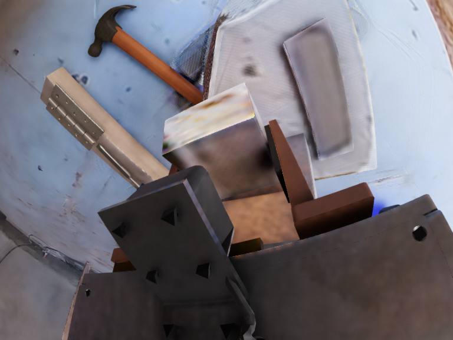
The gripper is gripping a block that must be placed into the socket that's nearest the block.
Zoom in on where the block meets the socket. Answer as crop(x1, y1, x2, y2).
crop(170, 60, 340, 230)
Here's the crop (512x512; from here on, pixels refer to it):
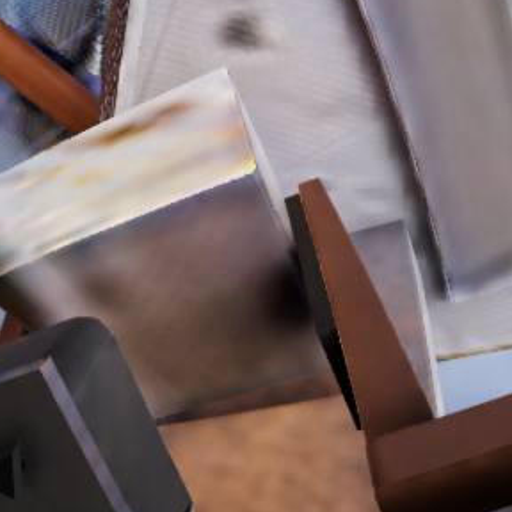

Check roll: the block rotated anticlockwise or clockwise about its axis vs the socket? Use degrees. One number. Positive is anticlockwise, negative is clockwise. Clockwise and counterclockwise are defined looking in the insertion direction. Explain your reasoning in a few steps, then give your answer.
Across its leading end, its midline runs from (140, 382) to (329, 321)
Matched to the socket, that would run from (140, 369) to (331, 335)
So it's rolled about 9° anticlockwise
So: 9

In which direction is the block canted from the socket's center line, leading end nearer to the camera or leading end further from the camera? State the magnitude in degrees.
18 degrees further

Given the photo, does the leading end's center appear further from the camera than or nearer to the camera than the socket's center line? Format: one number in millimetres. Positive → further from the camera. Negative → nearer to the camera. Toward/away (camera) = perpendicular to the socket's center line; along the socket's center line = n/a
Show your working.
Leading end at (232, 353), socket at (251, 364)
Gap along the axis ≈ 4.5 mm
Pushed straight in, it lands at (239, 366)
Its miss has a component of 4.3 px further from the camera
Scale that way ≈ 2.68 px/mm
Offset = 4.3 / 2.68 = 1.6 mm
So: 1.6

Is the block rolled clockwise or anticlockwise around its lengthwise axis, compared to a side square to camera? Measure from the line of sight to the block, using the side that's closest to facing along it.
Clockwise

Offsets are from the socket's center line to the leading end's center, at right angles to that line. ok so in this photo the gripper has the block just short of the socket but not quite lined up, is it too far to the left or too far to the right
too far to the left
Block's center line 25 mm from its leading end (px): (193, 300)
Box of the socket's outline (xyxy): [140, 294, 363, 433]
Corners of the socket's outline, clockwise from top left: (162, 342), (357, 294), (363, 390), (140, 433)
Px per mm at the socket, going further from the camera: 2.7
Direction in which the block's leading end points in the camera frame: [0.40, 0.47, 0.79]
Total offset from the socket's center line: 3.2 mm
